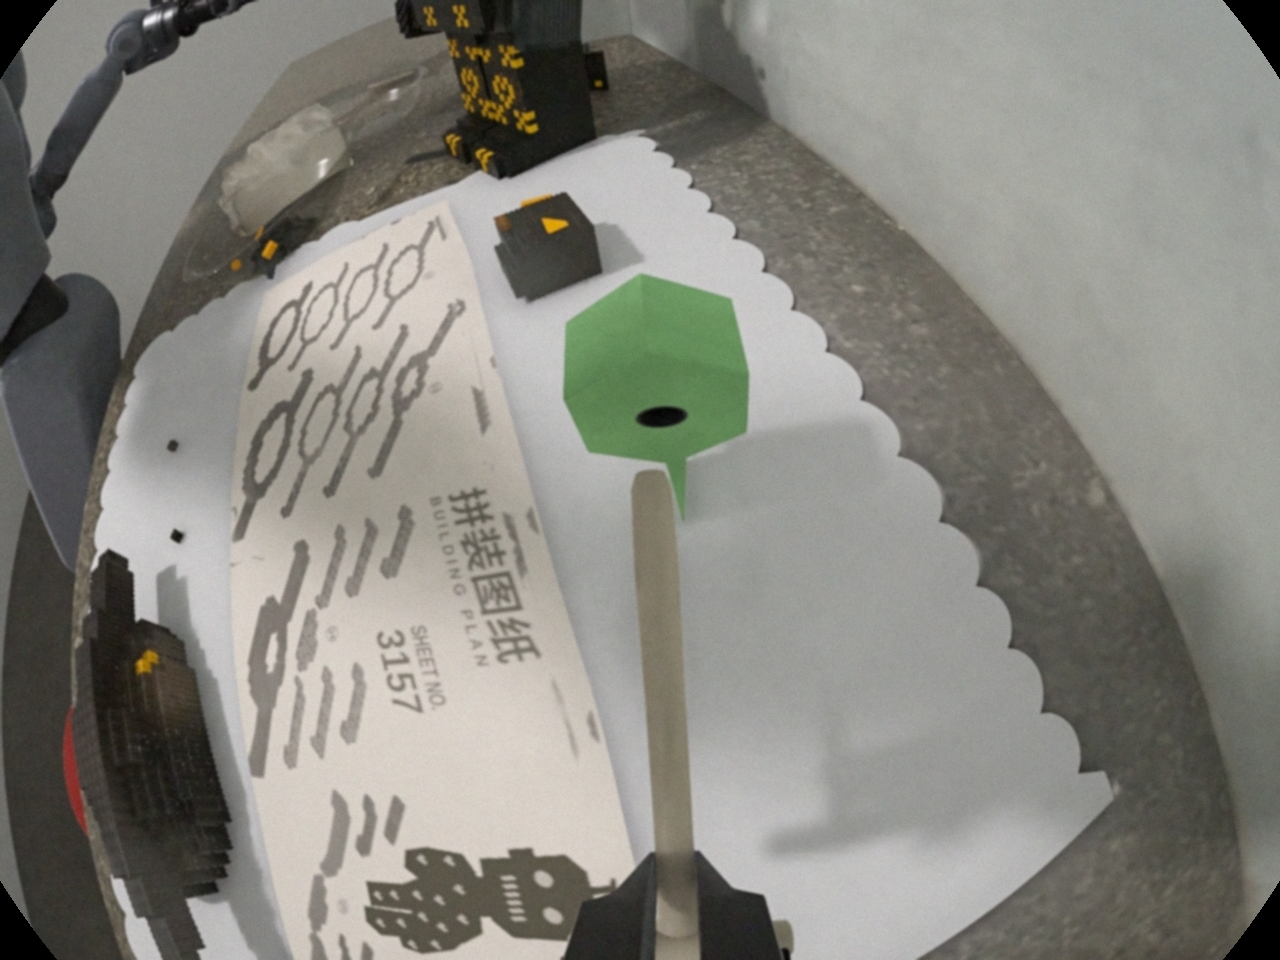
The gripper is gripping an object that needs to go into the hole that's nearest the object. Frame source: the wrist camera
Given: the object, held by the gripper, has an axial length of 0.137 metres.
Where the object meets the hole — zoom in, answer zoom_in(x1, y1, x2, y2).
zoom_in(520, 340, 810, 630)
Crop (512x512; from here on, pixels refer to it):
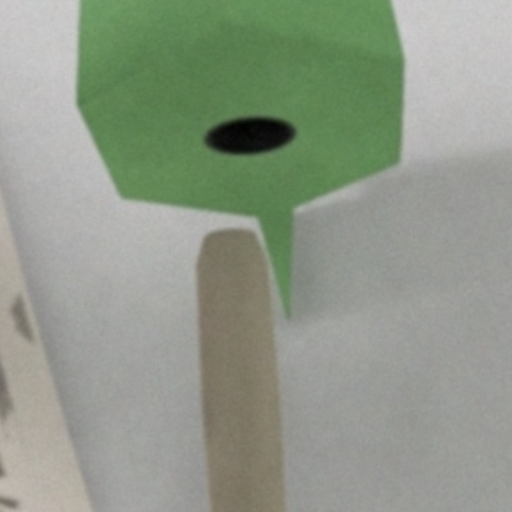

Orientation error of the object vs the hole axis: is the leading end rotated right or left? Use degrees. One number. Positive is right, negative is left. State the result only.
0.3

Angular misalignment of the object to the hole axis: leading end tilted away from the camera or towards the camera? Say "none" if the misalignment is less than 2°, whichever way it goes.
none

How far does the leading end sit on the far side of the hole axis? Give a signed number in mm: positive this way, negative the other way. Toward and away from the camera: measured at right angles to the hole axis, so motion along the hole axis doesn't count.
3.6

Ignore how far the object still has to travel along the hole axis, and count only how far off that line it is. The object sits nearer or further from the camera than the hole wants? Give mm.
Further, 3.6 mm.

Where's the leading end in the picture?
(229, 231)

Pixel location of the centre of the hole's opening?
(250, 136)

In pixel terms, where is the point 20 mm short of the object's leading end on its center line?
(237, 347)

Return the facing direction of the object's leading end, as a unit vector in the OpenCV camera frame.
[-0.05, -0.89, 0.45]

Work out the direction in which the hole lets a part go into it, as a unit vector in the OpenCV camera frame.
[-0.06, -0.89, 0.46]

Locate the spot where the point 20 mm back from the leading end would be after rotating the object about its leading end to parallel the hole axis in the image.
(238, 347)

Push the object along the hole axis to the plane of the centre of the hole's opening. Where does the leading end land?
(223, 150)

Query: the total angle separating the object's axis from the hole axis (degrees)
0.8
